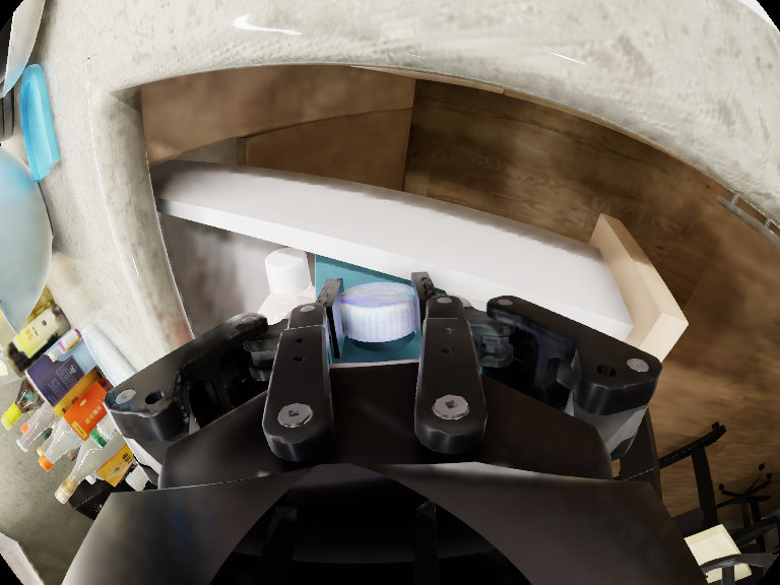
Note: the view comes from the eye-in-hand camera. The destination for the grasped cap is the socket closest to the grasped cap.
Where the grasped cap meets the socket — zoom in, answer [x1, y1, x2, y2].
[310, 240, 500, 430]
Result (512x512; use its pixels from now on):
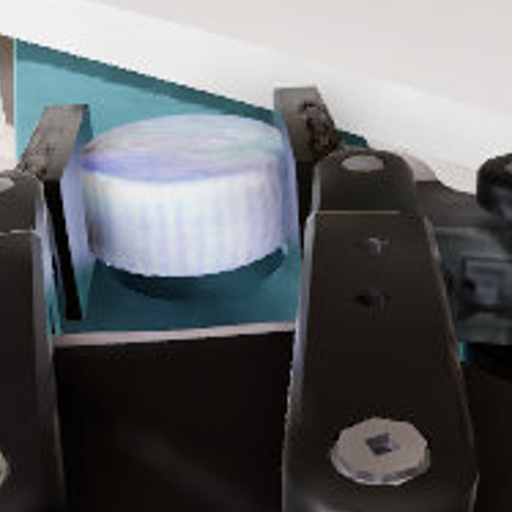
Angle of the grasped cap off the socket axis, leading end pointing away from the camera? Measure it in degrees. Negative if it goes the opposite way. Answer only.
-15
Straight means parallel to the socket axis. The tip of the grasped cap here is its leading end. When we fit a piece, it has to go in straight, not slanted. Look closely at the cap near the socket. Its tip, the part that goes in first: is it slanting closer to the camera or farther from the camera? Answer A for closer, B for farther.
A
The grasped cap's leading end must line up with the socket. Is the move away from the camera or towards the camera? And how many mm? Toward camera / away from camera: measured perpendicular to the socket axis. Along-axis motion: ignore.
Away, 10 mm
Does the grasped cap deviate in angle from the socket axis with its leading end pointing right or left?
Right
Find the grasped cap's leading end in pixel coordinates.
[189, 228]
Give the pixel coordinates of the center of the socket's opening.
[191, 231]
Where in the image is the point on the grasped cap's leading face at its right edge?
[293, 220]
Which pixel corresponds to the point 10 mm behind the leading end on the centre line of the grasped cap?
[184, 169]
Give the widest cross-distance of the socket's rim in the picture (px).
198 px
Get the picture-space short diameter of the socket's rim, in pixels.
129 px
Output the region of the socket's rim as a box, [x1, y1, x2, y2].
[92, 173, 289, 301]
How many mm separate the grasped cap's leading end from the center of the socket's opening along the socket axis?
9 mm
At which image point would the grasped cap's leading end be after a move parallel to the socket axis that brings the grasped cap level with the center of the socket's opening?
[190, 272]
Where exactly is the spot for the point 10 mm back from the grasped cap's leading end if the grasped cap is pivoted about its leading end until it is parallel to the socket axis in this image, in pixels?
[188, 177]
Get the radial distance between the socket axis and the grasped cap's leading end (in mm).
10 mm
